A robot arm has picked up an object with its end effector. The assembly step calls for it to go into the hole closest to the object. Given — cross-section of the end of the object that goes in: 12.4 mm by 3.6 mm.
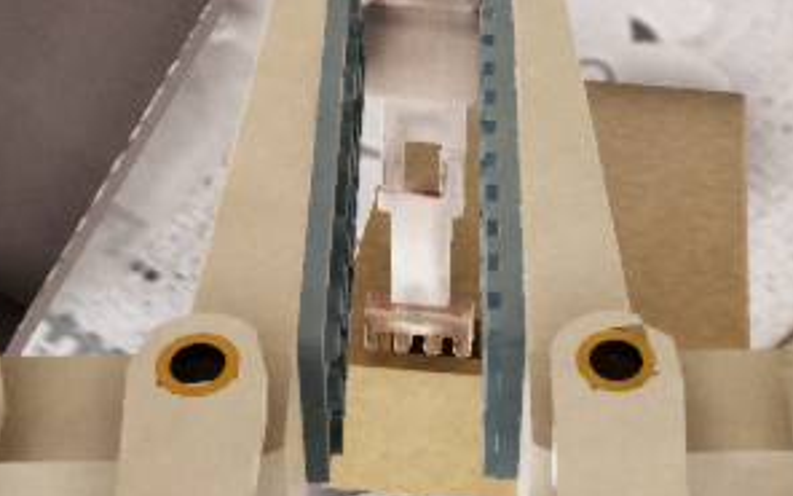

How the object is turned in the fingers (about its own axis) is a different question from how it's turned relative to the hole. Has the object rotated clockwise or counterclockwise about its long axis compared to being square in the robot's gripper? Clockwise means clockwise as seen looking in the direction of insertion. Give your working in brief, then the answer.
Across its leading end, its midline runs from (367, 341) to (470, 350)
Square in the fingers, that would run from (366, 345) to (470, 345)
So it's rolled about 8° clockwise
=> Clockwise
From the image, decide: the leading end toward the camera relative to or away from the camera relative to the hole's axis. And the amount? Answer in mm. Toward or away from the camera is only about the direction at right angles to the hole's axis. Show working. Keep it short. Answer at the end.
Leading end at (418, 345), hole at (452, 337)
Gap along the axis ≈ 0.6 mm
Pushed straight in, it lands at (418, 349)
Its miss has a component of 12.4 px toward the camera
Scale that way ≈ 5.24 px/mm
Offset = 12.4 / 5.24 = 2.4 mm
=> Toward, 2.4 mm
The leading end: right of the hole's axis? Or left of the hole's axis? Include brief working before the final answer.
Leading end at (418, 345), hole at (452, 337)
Gap along the axis ≈ 0.6 mm
Pushed straight in, it lands at (418, 349)
Its miss has a component of 33.8 px left
Scale that way ≈ 8.37 px/mm
Offset = 33.8 / 8.37 = 4.0 mm
=> Left
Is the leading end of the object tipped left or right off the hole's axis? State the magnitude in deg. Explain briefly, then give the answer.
Leading end at (418, 345)
30 mm back along its center line: (422, 132)
If it were straight, that would be at (421, 131)
The difference has a component of 1.7 px right
At about 9.1 px/mm, that's 1.7 / 9.1 = 0.2 mm
Its rear end leans asin(0.2 / 30) = 0° that way
=> 0 degrees
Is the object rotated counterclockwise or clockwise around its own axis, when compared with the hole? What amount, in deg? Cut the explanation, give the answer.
0 degrees
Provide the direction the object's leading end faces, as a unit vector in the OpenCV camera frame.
[-0.08, 0.86, 0.51]
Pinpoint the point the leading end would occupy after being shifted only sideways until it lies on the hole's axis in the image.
(452, 333)
